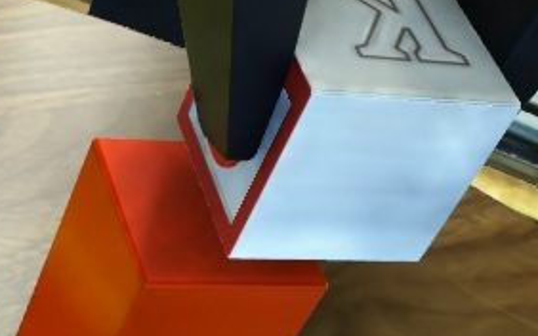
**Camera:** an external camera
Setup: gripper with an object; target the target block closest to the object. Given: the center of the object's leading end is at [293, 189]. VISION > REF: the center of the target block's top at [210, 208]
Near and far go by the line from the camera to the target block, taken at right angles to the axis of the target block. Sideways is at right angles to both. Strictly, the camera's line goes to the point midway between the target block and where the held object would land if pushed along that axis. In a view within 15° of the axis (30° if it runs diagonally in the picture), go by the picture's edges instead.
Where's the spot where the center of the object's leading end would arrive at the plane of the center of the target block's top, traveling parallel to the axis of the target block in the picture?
[279, 213]
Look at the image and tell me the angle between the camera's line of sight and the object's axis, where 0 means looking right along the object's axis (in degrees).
52°
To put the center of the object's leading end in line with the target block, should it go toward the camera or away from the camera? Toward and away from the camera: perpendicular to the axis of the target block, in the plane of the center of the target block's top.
toward
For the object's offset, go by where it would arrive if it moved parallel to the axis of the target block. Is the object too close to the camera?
No.
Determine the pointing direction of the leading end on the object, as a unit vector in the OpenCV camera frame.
[-0.23, 0.65, 0.73]
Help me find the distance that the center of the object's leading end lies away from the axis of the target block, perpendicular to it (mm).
11 mm
